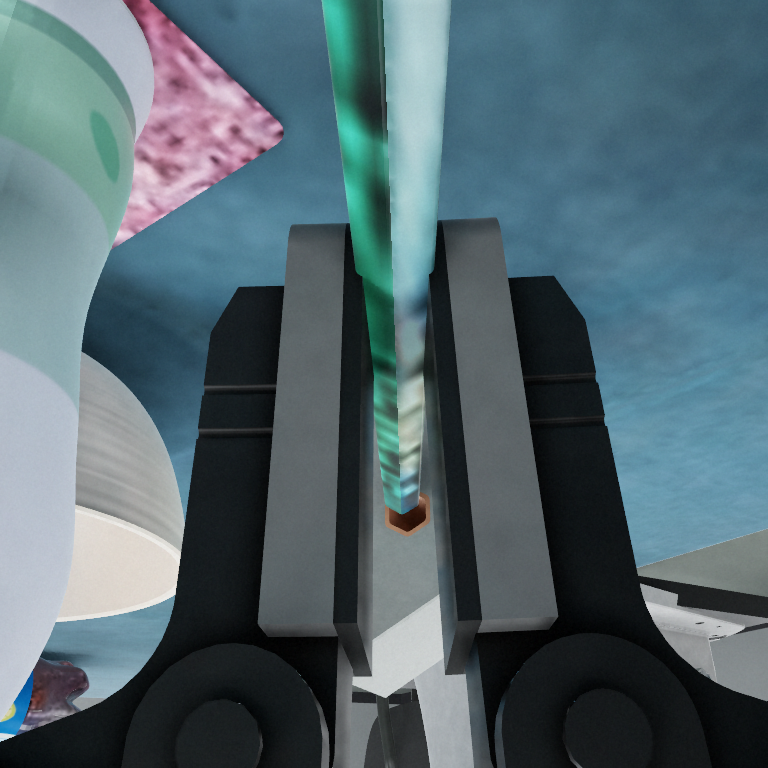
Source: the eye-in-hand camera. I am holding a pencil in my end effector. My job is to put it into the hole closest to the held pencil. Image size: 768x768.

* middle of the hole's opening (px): (407, 511)
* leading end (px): (401, 496)
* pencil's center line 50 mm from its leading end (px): (399, 413)
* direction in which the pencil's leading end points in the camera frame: [0.03, 0.37, 0.93]
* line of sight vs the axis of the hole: 24°
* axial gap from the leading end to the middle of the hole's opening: 3.4 mm
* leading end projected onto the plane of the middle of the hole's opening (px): (406, 501)
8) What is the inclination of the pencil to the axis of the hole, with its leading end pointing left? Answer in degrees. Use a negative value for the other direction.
15
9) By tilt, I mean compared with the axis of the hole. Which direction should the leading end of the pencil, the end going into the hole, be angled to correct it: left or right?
right
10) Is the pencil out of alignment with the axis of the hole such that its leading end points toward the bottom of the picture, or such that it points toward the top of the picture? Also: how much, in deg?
up, 7°
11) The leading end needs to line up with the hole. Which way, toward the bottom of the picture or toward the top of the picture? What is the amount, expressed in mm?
down, 2.0 mm
